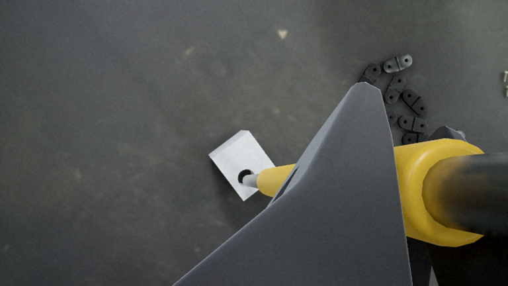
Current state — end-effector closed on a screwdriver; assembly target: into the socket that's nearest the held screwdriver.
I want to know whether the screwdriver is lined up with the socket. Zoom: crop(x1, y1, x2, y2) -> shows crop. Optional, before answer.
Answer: crop(200, 120, 300, 220)
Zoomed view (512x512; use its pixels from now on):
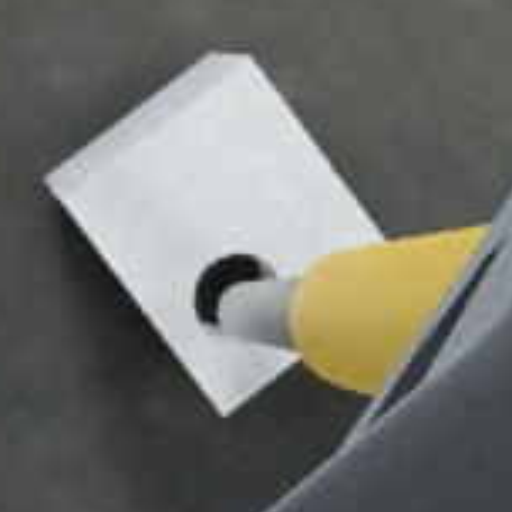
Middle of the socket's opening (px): (238, 299)
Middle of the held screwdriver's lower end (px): (246, 311)
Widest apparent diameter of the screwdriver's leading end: 59 px
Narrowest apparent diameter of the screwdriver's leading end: 57 px
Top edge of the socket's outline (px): (238, 252)
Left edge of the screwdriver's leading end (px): (216, 312)
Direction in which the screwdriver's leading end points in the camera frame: [-0.10, 0.08, 0.99]
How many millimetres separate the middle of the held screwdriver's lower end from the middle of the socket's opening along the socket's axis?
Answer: Unclear when looking along the axis: about 0 to 11 mm. A look from the side would settle it.
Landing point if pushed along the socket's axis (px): (236, 303)
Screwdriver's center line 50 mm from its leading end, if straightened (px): (318, 377)
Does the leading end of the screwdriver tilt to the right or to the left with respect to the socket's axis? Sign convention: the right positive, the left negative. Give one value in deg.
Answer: 3
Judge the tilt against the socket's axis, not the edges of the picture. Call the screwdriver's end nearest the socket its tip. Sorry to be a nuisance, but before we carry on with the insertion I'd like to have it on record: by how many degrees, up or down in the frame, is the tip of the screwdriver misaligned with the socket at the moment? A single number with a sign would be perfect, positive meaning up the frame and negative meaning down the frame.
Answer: -7°
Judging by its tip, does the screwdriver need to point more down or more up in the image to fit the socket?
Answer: up
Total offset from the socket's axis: 1 mm
